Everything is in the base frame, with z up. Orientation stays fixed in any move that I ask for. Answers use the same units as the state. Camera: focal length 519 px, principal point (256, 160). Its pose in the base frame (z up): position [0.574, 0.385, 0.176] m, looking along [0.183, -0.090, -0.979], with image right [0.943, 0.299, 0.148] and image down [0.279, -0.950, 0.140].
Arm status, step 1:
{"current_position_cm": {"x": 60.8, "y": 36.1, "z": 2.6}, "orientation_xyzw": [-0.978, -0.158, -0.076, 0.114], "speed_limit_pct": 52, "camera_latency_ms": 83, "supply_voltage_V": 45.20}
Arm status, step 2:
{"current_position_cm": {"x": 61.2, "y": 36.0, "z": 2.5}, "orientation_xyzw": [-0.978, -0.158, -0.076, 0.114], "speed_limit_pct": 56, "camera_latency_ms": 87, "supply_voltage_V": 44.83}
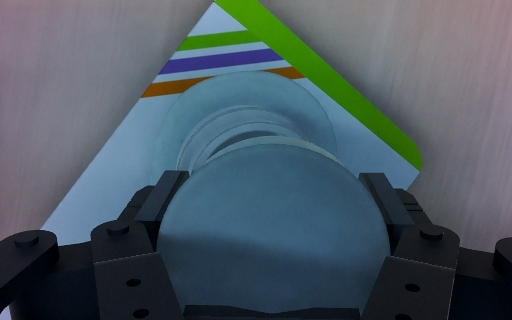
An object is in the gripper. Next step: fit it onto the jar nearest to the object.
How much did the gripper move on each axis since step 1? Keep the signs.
{"x": 0.4, "y": -0.1, "z": -0.1}
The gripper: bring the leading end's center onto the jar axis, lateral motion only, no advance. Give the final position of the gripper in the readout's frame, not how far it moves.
{"x": 61.0, "y": 36.6, "z": 2.5}
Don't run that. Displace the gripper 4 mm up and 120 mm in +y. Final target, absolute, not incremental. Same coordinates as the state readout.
{"x": 61.2, "y": 48.0, "z": 2.9}
